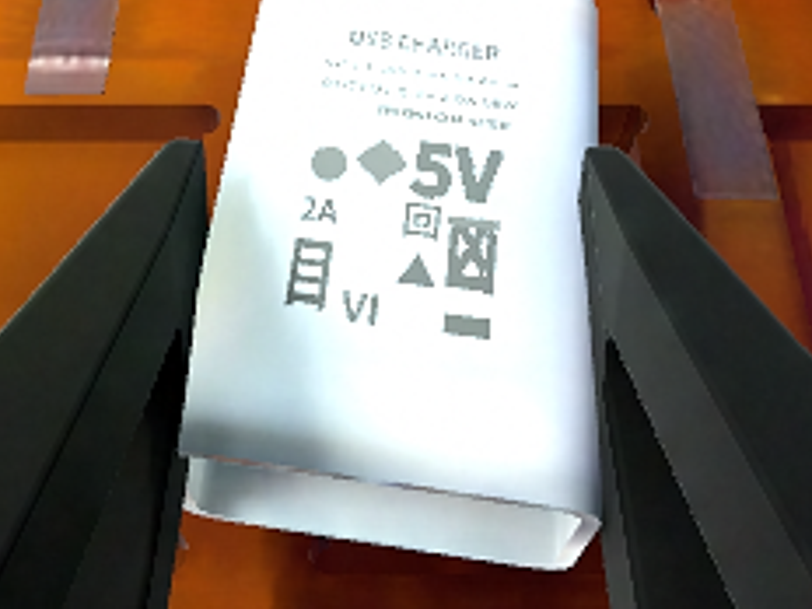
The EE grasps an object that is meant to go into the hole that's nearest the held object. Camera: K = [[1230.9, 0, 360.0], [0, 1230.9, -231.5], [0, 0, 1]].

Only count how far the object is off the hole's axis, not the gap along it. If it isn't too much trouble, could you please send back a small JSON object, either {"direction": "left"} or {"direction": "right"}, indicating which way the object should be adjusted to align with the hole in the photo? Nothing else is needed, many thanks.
{"direction": "right"}

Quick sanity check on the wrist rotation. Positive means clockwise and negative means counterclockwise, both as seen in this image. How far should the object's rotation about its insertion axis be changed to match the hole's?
-8°

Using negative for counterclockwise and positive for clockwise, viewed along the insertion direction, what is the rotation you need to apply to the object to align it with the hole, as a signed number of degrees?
-8°

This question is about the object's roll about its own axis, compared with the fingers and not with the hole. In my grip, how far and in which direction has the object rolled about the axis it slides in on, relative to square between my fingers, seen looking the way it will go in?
6° clockwise

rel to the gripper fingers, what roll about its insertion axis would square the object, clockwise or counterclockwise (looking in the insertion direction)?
counterclockwise

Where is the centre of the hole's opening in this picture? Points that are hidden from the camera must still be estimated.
(496,311)

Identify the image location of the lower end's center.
(400,280)

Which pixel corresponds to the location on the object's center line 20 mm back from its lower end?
(407,200)

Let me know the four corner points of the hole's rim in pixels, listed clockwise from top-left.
(319,102), (645,102), (723,577), (309,577)

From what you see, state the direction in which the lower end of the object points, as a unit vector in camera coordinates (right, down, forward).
[-0.01, 0.66, 0.75]

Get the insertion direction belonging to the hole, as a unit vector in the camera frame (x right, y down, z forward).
[0.00, 0.66, 0.75]

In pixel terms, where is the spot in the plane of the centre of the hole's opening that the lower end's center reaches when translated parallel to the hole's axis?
(398,307)

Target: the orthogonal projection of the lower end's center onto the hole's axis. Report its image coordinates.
(504,284)
